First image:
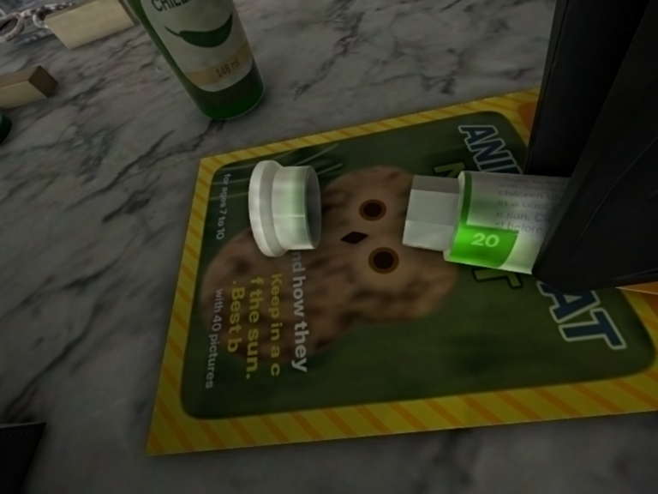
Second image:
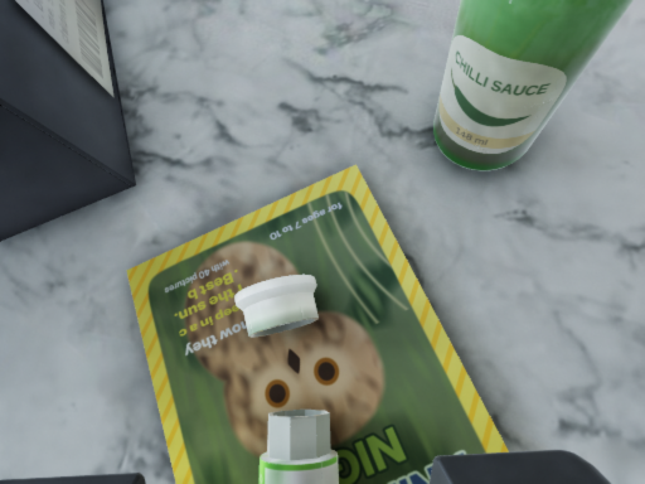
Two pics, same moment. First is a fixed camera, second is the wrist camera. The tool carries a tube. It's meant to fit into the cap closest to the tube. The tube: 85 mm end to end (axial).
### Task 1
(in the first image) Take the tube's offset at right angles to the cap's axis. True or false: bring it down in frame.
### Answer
False
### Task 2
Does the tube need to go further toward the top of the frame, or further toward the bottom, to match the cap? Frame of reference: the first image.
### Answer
Further toward the top
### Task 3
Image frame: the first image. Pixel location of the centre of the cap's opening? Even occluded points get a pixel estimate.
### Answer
[314, 208]
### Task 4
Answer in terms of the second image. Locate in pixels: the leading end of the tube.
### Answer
[298, 412]
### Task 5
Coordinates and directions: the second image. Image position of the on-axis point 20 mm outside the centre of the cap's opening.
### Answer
[295, 378]
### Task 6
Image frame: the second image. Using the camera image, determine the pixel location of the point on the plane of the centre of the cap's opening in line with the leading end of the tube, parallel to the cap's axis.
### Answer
[280, 329]
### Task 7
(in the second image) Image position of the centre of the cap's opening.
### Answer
[284, 327]
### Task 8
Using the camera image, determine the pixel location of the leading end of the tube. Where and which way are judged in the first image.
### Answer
[407, 211]
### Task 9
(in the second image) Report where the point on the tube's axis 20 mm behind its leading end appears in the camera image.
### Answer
[298, 473]
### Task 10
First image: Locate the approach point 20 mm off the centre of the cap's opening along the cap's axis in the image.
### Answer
[371, 206]
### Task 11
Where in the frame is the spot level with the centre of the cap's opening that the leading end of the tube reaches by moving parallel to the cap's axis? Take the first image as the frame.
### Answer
[314, 214]
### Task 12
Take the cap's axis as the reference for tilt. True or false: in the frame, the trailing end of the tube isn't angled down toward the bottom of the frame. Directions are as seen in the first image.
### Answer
False
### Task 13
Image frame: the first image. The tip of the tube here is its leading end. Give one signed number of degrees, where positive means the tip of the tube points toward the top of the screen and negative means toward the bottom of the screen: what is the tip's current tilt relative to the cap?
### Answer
9
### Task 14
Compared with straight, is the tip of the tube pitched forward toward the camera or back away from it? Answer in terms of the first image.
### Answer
The tip is pitched back away from the camera.
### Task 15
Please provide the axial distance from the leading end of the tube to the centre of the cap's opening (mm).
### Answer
32.0 mm
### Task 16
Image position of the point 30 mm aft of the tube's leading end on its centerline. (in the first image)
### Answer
[509, 223]
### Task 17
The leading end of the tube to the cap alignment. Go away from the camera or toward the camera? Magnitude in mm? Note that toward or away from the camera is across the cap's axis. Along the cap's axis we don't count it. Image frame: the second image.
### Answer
Toward, 1.6 mm
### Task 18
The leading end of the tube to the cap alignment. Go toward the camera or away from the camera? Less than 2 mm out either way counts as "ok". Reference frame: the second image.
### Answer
ok
